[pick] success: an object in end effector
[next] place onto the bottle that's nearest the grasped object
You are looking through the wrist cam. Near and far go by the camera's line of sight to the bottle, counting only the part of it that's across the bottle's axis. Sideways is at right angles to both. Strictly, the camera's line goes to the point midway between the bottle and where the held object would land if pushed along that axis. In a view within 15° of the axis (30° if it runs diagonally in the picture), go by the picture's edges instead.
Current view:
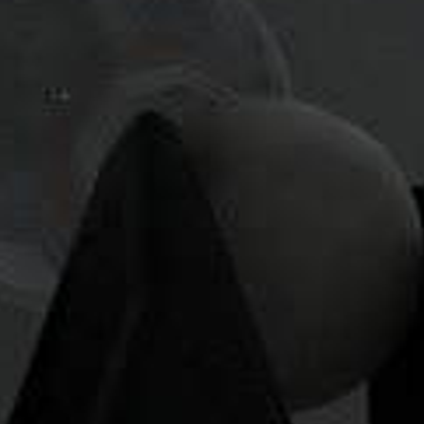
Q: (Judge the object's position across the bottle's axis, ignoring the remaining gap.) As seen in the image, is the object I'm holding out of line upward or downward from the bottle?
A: downward
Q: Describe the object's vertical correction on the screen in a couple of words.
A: Move it up
